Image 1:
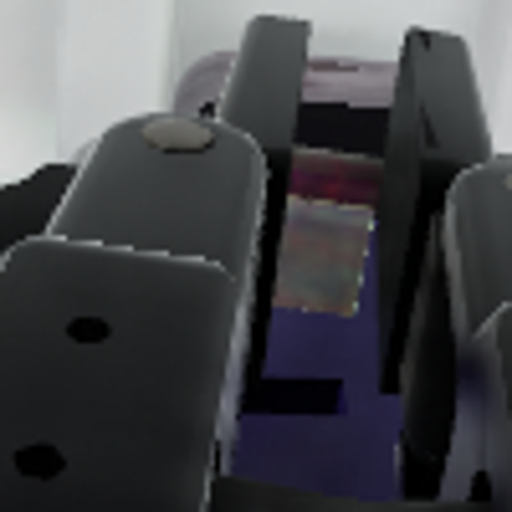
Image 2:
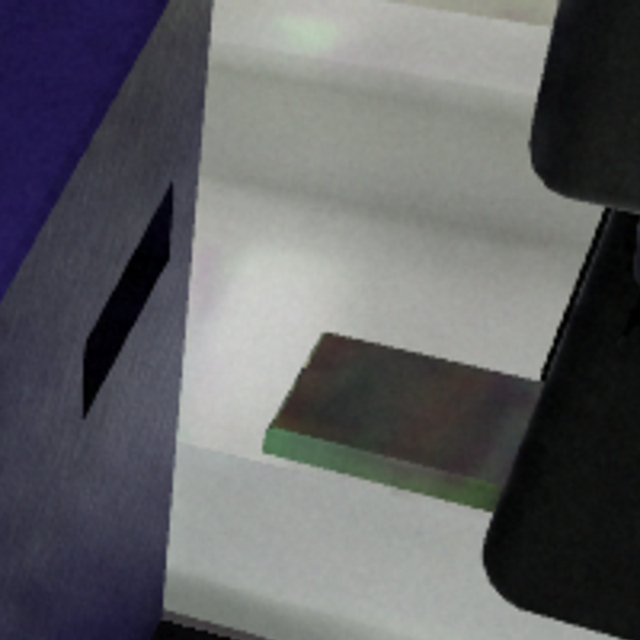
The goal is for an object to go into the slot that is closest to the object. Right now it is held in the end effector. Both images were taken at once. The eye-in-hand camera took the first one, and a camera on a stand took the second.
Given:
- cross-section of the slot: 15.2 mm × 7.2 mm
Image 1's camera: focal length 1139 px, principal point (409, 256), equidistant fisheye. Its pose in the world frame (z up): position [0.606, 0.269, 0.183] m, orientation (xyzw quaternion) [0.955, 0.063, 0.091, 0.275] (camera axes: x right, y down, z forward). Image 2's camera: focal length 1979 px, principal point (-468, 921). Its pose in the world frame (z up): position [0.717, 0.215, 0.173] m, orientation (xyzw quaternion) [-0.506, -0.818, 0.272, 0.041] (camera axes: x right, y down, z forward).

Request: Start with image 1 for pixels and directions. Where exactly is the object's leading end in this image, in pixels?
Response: (312, 308)
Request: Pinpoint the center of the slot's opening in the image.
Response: (284, 395)
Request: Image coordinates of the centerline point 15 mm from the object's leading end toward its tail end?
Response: (331, 197)
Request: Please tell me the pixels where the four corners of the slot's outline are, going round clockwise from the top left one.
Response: (220, 374), (341, 379), (349, 416), (223, 412)
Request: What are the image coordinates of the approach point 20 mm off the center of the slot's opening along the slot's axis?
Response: (303, 257)
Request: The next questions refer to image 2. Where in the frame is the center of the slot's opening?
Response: (128, 300)
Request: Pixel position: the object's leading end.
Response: (292, 389)
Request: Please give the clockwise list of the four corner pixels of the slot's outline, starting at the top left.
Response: (175, 175), (169, 258), (81, 424), (83, 345)
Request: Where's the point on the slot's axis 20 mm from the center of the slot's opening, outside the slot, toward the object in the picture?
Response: (445, 370)
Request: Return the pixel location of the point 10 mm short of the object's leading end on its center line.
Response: (454, 429)
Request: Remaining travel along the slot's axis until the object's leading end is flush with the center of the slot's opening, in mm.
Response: 11.7 mm
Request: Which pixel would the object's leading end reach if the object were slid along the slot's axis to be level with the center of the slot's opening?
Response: (113, 348)
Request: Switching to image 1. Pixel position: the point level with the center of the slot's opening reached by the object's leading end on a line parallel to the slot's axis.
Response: (300, 385)
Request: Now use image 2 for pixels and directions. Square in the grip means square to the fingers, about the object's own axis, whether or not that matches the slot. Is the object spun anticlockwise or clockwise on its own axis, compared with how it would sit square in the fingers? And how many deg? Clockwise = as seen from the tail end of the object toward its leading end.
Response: 1.0° anticlockwise
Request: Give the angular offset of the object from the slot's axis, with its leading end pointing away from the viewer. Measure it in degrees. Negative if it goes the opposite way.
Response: +0.5
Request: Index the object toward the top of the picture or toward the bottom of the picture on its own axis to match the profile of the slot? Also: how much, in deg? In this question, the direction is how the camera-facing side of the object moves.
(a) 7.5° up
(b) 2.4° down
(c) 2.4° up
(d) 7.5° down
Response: d
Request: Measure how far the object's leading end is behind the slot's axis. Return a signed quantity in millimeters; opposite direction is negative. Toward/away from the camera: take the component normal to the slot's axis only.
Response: +0.1
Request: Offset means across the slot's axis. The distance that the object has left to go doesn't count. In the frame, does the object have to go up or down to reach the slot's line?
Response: It has to go up in the frame.
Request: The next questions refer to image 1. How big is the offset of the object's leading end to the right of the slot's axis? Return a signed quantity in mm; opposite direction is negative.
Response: +1.8
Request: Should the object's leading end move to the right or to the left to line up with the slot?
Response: Left
